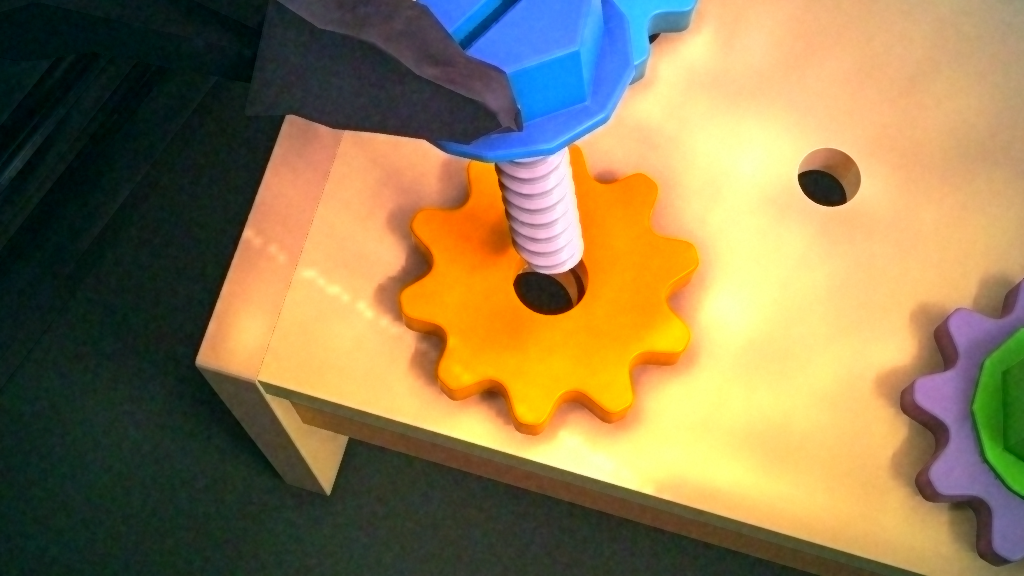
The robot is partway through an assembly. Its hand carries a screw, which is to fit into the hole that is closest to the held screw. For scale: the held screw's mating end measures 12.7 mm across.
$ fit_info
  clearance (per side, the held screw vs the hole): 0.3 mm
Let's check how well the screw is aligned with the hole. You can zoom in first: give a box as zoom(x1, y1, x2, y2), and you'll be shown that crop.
zoom(360, 50, 690, 380)
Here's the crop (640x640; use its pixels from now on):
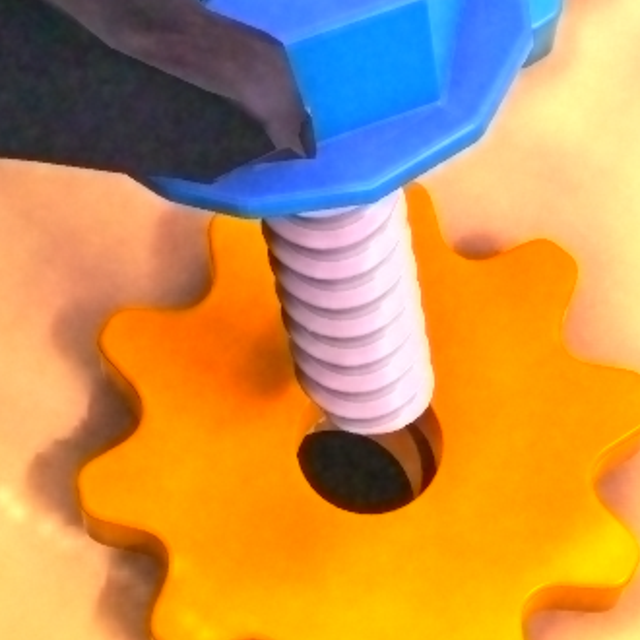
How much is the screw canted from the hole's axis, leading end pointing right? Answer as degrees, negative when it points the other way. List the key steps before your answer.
Leading end at [373, 387]
30 mm back along its center line: [331, 173]
If it were straight, that would be at [388, 263]
The difference has a component of 67.5 px left
At about 12.95 px/mm, that's 67.5 / 12.95 = 5.2 mm
Its back end leans asin(5.2 / 30) = 10° that way, so its leading end points right
Answer: 10
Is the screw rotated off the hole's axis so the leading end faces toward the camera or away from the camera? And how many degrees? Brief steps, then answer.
Leading end at [373, 387]
30 mm back along its center line: [331, 173]
If it were straight, that would be at [388, 263]
The difference has a component of 89.8 px away from the camera
At about 12.06 px/mm, that's 89.8 / 12.06 = 7.4 mm
Its back end leans asin(7.4 / 30) = 14° that way, so its leading end points toward the camera
Answer: toward, 14°
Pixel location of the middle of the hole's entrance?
[369, 443]
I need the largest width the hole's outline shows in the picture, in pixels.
147 px
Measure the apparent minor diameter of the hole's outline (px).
138 px
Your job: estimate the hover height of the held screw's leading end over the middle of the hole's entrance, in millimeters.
16.1 mm
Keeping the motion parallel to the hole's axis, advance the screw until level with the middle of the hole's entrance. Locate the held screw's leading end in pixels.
[366, 443]
